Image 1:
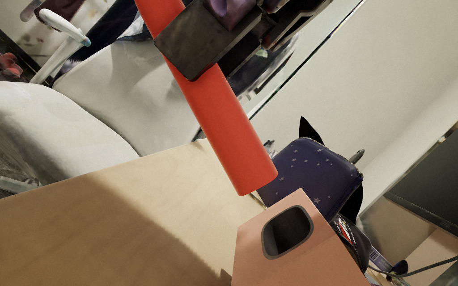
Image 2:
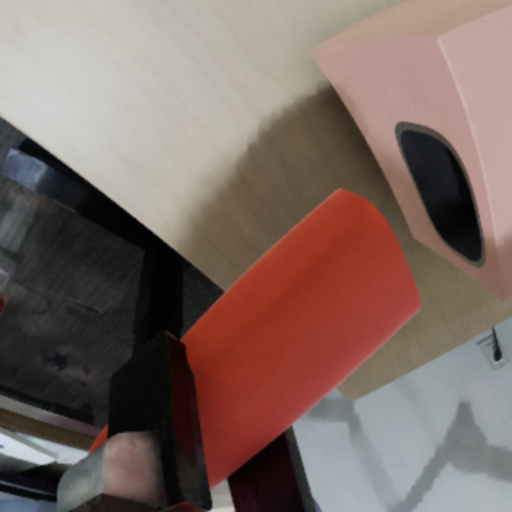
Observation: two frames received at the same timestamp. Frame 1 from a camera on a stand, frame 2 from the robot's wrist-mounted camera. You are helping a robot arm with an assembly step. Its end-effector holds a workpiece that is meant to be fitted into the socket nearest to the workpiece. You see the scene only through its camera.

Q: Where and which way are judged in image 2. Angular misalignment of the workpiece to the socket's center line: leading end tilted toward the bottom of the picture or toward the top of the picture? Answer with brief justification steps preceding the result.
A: Leading end at [383, 254]
50 mm back along its center line: [237, 389]
If it were straight, that would be at [236, 381]
The difference has a component of 6.3 px toward the bottom of the picture
At about 3.88 px/mm, that's 6.3 / 3.88 = 1.6 mm
Its tail end leans asin(1.6 / 50) = 2° that way, so its leading end points toward the top of the picture
=> Up
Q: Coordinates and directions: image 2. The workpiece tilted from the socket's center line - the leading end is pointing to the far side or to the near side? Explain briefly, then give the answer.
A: If it were straight, the workpiece would be seen about 76° from end-on
It's seen about 72° from end-on
Its tail end leans 76 - 72 = 4° to the near side, so its leading end points to the far side
=> Far side
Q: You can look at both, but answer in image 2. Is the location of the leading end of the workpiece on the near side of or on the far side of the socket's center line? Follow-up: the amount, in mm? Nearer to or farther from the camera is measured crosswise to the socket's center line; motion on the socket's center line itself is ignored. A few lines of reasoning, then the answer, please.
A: Image 2: leading end at [383, 254], socket at [445, 200]
Image 1: leading end at [257, 180], socket at [284, 228]
Let g be the gap along the axis, d the offset away from image 2's camera, and s the offset downward in image 2
s ≈ 0.4 mm
In image 2 it looks 20.8 mm out along the axis: 0.89 g + 0.46 d = 20.8
In image 1 it looks 1.9 mm across the axis (right is positive): -0.77 d + 0.63 s = 1.9
Solving: g = 24.5 mm, d = -2.1 mm
=> Near side, 2.1 mm
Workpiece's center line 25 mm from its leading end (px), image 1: [231, 132]
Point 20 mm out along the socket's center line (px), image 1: [260, 191]
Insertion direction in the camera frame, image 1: [0.55, 0.83, 0.02]
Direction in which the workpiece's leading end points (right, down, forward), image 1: [0.48, 0.88, 0.00]
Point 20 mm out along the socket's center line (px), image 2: [394, 243]
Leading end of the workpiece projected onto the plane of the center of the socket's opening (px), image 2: [448, 199]
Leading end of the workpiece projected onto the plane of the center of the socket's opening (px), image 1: [287, 225]
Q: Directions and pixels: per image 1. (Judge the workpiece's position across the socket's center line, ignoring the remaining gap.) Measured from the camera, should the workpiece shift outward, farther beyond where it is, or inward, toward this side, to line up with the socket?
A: Inward
